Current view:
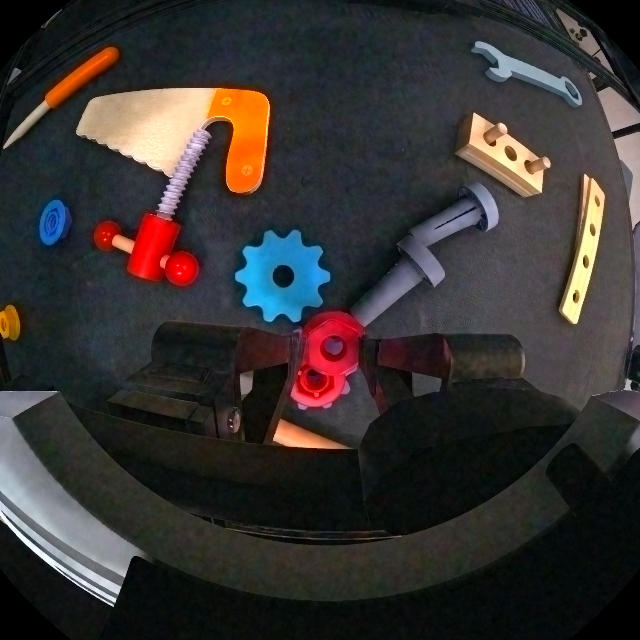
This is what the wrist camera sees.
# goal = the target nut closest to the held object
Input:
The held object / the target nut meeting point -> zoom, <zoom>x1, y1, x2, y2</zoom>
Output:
<zoom>200, 220, 440, 460</zoom>
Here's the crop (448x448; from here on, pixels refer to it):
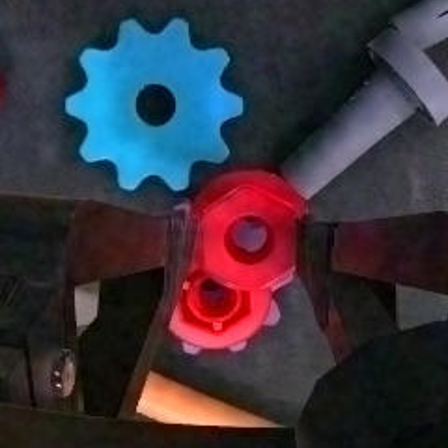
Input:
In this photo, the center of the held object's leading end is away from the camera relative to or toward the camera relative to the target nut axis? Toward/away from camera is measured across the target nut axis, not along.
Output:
toward
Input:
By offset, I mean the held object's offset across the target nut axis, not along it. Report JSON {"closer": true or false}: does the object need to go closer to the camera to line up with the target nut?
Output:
{"closer": false}
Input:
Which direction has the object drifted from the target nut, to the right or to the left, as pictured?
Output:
It has drifted to the right.
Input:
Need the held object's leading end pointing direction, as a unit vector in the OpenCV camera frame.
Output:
[0.04, -0.10, 0.99]
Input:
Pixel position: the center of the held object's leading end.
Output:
(248, 230)
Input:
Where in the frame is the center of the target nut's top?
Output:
(214, 298)
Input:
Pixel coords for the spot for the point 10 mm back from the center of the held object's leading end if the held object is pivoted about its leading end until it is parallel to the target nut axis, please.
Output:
(253, 240)
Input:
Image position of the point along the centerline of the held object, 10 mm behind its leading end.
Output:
(249, 238)
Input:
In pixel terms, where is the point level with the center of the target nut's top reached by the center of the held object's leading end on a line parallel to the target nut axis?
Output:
(246, 226)
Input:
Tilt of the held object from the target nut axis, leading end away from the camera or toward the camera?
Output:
away
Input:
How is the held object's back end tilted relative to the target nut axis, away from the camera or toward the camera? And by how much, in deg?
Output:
toward, 5 degrees
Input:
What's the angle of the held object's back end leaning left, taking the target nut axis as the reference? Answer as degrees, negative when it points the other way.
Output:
5
